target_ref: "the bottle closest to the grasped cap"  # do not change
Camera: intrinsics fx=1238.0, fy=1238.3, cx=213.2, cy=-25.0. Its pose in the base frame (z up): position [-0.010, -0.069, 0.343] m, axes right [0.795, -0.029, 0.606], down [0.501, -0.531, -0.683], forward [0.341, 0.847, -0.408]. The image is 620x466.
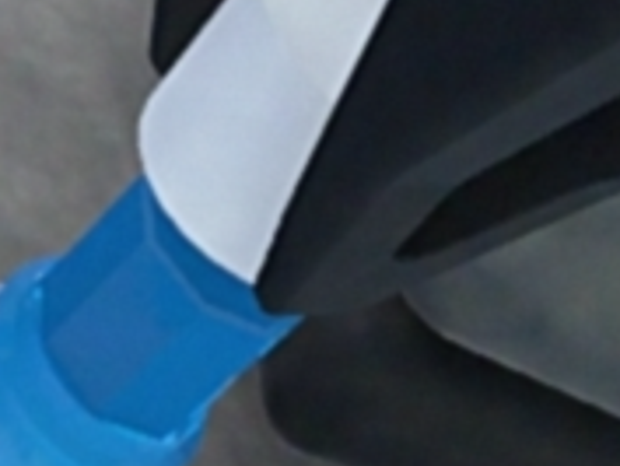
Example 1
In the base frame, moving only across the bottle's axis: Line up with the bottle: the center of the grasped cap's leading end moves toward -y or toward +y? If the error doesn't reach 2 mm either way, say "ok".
-y
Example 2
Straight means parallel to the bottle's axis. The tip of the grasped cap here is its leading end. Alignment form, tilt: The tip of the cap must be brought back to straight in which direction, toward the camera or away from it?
The tip must be brought back 7° toward the camera.
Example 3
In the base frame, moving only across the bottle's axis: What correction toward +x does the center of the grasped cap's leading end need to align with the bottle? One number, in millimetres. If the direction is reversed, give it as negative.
0.9
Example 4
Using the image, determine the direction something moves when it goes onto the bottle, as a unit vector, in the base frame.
[0.00, 0.00, -1.00]
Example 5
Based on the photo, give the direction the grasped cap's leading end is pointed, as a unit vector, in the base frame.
[0.11, 0.09, -0.99]
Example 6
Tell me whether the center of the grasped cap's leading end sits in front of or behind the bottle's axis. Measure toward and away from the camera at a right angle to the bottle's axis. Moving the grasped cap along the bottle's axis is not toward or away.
behind
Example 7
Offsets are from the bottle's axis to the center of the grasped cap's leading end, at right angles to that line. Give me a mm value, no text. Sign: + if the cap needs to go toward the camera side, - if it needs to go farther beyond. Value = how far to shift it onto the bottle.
3.1
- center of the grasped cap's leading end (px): [254, 179]
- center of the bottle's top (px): [225, 244]
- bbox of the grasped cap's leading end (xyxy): [138, 78, 363, 295]
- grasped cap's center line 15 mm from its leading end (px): [327, 97]
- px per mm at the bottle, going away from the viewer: 4.7
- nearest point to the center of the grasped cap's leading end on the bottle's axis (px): [262, 208]
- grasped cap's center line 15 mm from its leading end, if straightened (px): [337, 96]
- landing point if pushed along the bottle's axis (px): [218, 215]
